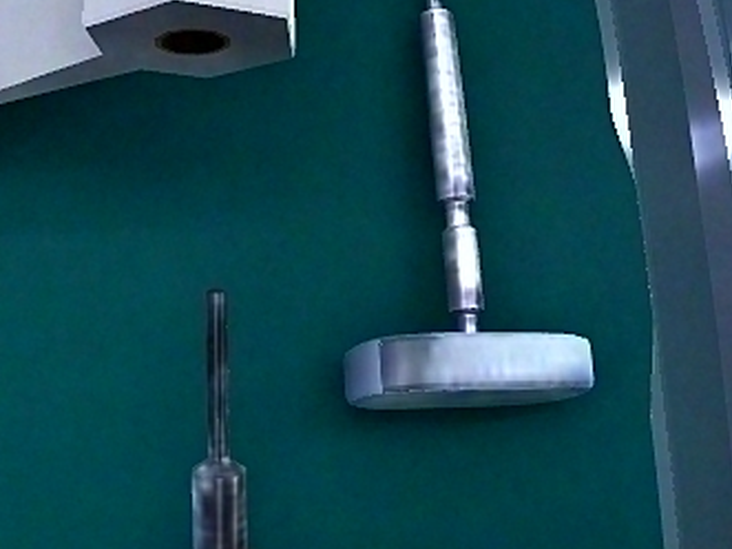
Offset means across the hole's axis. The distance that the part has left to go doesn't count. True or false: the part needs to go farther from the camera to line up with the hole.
False
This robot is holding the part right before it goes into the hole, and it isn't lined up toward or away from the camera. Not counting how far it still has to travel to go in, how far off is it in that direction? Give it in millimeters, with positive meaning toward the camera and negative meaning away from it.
-2.8 mm
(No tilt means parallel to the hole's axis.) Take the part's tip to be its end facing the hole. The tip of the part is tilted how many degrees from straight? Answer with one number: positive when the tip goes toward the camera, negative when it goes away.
+13.3°
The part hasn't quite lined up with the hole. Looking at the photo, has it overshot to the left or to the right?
It has overshot to the right.
